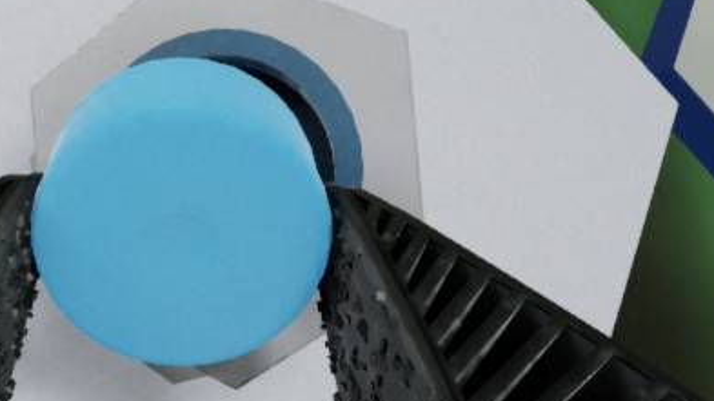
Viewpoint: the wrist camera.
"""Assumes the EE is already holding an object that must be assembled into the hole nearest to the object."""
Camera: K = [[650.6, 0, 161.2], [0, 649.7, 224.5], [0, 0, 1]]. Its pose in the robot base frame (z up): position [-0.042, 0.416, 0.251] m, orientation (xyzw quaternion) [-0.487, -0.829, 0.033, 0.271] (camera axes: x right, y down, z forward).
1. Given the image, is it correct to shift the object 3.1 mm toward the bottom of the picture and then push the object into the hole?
No. That move goes the wrong way. Swing the object's back end 11° left and 24° toward the top of the picture, pivoting on its leading end. Shift the object 3.1 mm toward the top of the picture. Then slide it straight in.
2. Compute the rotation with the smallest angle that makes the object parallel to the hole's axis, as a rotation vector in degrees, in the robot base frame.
[14, -13, -19]
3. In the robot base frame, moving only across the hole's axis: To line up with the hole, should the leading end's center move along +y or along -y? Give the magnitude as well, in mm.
1.6 mm -y
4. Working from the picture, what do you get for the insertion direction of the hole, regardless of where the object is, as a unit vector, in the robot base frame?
[-0.59, 0.38, -0.71]
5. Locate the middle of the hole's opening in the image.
[214, 172]
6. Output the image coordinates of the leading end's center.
[181, 189]
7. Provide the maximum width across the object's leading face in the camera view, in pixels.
264
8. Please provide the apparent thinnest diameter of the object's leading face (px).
240
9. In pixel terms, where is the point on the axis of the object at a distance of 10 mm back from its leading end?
[180, 225]
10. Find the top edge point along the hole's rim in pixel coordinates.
[215, 54]
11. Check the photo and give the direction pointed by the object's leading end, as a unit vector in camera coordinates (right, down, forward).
[0.03, -0.46, 0.89]
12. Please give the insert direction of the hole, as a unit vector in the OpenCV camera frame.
[0.24, -0.05, 0.97]
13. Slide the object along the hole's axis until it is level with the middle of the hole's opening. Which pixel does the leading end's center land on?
[214, 190]
